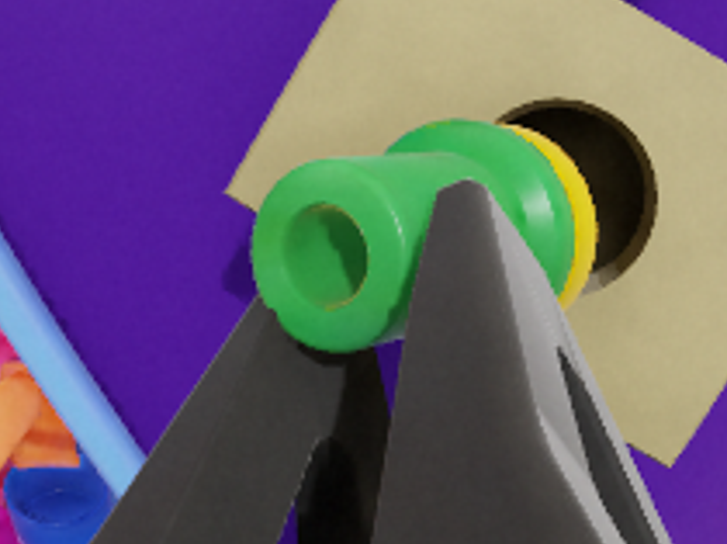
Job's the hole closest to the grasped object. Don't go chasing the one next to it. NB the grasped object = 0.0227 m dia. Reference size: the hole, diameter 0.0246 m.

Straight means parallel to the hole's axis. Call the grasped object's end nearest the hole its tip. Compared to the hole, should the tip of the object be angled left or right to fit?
Left.
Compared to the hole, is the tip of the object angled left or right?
Right.
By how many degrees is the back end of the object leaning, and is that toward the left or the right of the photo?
22°, toward the left.
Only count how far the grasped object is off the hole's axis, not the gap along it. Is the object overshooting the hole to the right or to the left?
left
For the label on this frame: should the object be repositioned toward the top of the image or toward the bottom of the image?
Top
